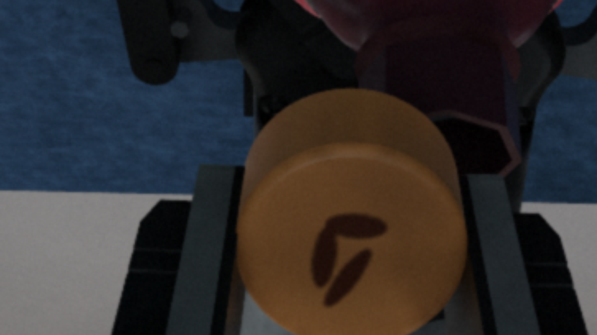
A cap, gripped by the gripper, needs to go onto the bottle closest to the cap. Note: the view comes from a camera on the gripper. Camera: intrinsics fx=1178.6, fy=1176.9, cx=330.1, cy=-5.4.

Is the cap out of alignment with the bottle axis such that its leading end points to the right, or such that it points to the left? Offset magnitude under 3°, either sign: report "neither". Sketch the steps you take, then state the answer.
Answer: Leading end at (350, 185)
10 mm back along its center line: (350, 221)
If it were straight, that would be at (348, 249)
The difference has a component of 3.2 px to the right
At about 7.43 px/mm, that's 3.2 / 7.43 = 0.4 mm
Its tail end leans asin(0.4 / 10) = 2° that way, so its leading end points to the left
Answer: neither
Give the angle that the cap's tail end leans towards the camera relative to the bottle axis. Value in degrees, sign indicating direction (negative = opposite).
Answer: +30
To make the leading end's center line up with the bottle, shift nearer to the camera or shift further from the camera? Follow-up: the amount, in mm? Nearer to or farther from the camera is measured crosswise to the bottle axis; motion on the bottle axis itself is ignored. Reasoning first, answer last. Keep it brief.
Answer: Leading end at (350, 185), bottle at (439, 156)
Gap along the axis ≈ 10.6 mm
Pushed straight on, it lands at (351, 123)
Its miss has a component of 32.9 px nearer to the camera
Scale that way ≈ 3.72 px/mm
Offset = 32.9 / 3.72 = 8.8 mm
Answer: 8.8 mm further
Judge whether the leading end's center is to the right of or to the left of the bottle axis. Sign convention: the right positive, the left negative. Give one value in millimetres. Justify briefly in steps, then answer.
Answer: Leading end at (350, 185), bottle at (439, 156)
Gap along the axis ≈ 10.6 mm
Pushed straight on, it lands at (351, 123)
Its miss has a component of 87.5 px to the left
Scale that way ≈ 6.69 px/mm
Offset = 87.5 / 6.69 = 13.1 mm
Answer: -13.1
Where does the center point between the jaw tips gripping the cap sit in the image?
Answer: (347, 249)
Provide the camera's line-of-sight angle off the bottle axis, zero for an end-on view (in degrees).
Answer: 57
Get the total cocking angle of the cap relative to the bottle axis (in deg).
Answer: 31
